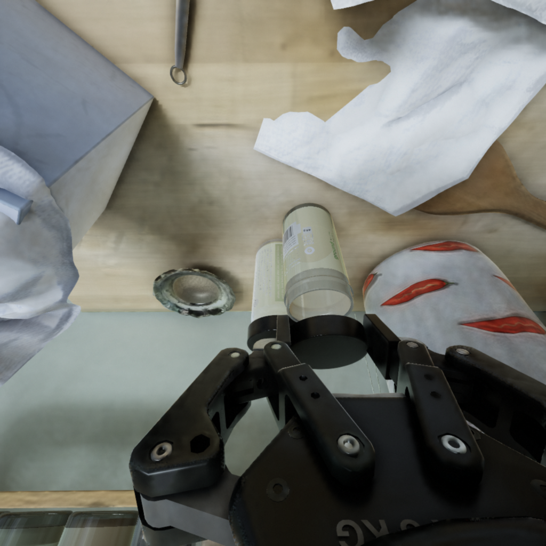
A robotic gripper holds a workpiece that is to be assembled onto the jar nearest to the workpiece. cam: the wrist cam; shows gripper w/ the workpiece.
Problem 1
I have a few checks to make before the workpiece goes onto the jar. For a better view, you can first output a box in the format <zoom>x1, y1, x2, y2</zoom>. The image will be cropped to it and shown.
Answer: <zoom>280, 250, 410, 380</zoom>
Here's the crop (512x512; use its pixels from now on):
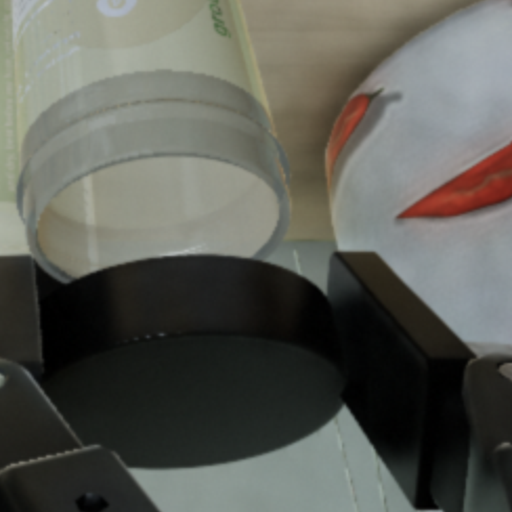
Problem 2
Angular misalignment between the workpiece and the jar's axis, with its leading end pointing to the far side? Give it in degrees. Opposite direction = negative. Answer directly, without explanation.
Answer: -0.5
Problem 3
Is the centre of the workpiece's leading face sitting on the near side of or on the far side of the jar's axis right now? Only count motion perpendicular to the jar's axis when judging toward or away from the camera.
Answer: Far side
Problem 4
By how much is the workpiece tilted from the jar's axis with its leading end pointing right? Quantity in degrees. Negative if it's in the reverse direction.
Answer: -0.2
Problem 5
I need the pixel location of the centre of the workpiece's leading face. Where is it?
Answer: (172, 336)
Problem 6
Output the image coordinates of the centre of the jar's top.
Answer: (157, 232)
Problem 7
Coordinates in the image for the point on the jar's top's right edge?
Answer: (294, 215)
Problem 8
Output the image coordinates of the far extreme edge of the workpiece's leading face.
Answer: (181, 401)
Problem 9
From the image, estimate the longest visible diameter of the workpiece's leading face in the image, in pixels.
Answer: 315
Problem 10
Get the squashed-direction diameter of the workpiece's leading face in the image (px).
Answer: 147
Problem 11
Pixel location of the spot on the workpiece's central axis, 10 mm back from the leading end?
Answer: (180, 393)
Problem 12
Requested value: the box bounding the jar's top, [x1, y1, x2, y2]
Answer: [24, 149, 292, 300]
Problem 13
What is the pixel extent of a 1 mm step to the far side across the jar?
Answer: 3.1
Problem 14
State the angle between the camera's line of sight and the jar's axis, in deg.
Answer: 56.8
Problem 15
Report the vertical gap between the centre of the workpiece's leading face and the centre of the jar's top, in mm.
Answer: 18.3
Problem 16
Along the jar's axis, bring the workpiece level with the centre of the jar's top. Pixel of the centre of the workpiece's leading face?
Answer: (158, 244)
